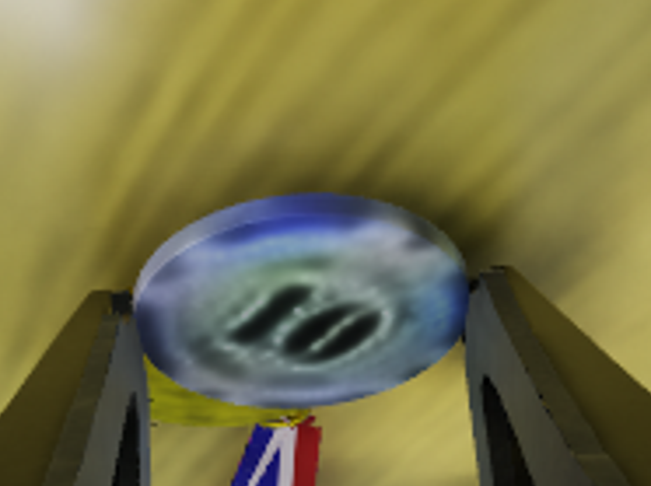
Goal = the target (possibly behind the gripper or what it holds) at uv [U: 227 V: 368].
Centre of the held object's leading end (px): [301, 302]
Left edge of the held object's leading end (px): [133, 311]
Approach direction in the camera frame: [-0.06, -0.86, 0.50]
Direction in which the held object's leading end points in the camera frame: [-0.08, -0.85, 0.52]
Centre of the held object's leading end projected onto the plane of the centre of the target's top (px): [301, 293]
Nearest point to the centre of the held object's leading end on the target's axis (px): [227, 377]

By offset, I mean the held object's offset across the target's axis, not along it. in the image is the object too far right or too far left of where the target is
too far right

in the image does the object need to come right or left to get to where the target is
left

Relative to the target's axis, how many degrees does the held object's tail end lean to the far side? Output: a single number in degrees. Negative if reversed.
-1.1

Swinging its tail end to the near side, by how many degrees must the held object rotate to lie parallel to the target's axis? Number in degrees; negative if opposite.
-1.1

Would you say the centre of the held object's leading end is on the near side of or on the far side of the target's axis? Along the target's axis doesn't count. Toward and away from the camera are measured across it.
Near side

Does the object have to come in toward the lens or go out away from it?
out
